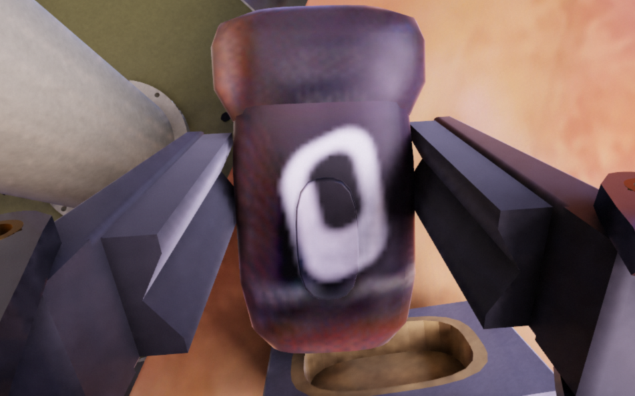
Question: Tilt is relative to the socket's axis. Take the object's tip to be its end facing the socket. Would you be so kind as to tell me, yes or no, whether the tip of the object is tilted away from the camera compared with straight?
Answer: No

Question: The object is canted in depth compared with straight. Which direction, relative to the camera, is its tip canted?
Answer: Toward the camera

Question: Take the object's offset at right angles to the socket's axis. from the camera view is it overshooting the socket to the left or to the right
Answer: to the left

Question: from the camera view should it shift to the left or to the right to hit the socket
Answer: to the right

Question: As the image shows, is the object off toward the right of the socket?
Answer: No

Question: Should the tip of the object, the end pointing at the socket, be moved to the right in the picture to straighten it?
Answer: Yes

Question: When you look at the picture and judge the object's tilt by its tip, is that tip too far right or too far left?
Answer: The tip is too far left.

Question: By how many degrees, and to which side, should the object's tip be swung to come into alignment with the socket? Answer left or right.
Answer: 5 degrees, right

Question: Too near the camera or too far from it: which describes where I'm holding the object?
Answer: Too far from it.

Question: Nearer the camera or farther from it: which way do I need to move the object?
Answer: Nearer the camera.

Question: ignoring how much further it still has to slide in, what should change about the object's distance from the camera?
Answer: make it closer
